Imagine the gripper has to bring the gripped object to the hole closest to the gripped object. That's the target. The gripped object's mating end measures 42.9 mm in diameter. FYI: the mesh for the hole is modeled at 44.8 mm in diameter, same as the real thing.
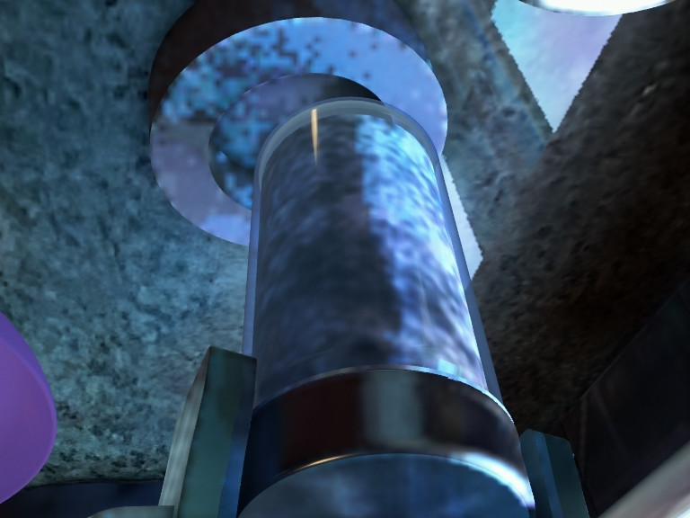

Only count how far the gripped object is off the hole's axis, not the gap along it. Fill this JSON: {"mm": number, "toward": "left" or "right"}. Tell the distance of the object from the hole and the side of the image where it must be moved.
{"mm": 8.9, "toward": "left"}
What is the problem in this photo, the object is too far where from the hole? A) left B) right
B
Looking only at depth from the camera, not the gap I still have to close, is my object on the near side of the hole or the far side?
It's on the far side.
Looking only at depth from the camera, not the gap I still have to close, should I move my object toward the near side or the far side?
Toward the near side.
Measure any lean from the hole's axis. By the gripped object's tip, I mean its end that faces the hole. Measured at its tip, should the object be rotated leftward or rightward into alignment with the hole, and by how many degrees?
Leftward, 5.7°
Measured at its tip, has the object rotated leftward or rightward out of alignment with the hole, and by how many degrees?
Rightward, 5.7°
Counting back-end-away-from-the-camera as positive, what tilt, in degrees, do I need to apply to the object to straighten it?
10.1 degrees
